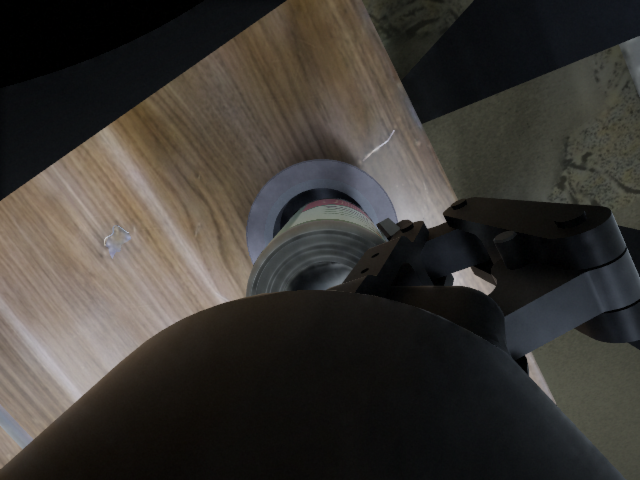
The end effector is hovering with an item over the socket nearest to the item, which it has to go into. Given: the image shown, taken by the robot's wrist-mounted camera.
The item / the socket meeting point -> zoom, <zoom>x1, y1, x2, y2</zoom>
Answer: <zoom>240, 170, 450, 380</zoom>
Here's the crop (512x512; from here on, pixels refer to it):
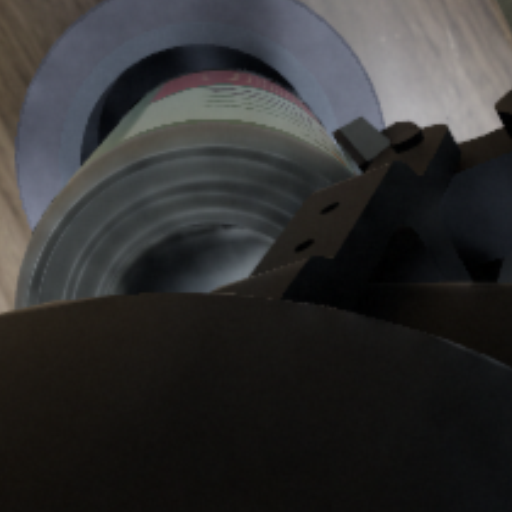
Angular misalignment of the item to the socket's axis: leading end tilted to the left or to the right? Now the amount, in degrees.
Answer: Right, 1°
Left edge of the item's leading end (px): (101, 185)
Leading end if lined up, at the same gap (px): (200, 167)
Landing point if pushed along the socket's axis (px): (219, 184)
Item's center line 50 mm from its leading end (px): (217, 237)
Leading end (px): (219, 186)
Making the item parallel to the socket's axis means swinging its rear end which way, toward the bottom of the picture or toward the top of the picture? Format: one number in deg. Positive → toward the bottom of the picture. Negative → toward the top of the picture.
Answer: 1
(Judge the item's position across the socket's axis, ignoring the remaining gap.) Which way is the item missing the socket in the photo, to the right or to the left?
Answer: It's missing it to the right.
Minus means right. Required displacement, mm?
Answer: 5.4 mm
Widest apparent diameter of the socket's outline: 241 px
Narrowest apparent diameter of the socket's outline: 233 px
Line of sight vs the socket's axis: 13°
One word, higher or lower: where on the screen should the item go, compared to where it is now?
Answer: higher
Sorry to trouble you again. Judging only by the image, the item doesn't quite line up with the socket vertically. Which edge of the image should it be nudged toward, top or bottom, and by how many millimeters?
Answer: Top, 5.4 mm
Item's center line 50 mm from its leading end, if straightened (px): (221, 242)
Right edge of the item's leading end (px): (338, 187)
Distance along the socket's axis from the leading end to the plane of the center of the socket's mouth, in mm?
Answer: Can't tell exactly from nearly end-on: about 0 to 10 mm. A side view would help.
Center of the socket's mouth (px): (200, 165)
